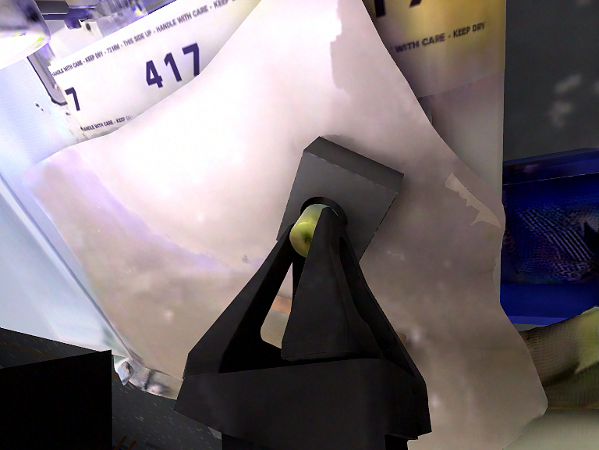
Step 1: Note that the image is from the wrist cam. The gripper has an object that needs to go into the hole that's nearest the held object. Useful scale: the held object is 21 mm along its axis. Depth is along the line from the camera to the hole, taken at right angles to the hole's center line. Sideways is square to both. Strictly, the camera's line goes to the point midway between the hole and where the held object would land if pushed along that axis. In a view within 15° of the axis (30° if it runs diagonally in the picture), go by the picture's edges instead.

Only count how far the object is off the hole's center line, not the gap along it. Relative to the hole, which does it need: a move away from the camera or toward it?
away

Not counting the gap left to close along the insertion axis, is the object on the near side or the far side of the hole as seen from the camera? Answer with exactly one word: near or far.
near

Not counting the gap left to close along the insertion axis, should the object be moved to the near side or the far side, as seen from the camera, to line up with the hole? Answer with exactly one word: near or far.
far

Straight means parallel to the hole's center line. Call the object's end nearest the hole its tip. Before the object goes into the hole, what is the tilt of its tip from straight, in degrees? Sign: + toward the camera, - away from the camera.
-6°
